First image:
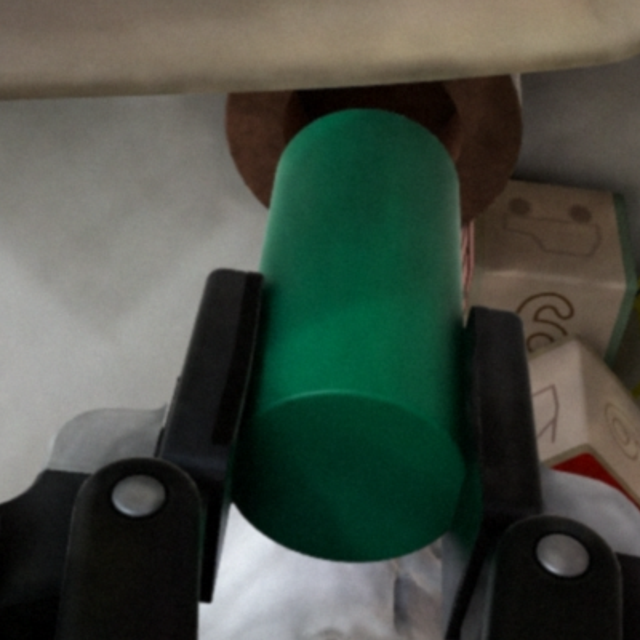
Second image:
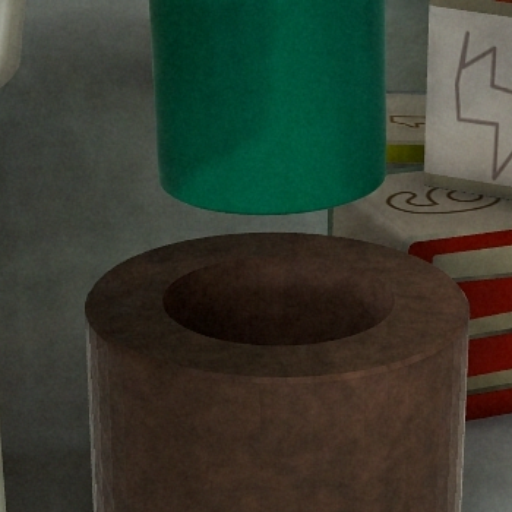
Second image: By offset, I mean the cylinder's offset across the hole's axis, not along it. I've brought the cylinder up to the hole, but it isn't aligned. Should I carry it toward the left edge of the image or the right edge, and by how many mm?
The right edge, 0.8 mm
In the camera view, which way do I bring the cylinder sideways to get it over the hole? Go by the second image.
To the right
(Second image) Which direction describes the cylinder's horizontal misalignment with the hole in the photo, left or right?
Left
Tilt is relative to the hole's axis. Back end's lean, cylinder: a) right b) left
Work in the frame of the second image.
b
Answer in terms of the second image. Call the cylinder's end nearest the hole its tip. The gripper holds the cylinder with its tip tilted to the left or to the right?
The tip is tilted to the right.
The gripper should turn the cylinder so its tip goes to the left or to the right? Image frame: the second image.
So the tip goes to the left.
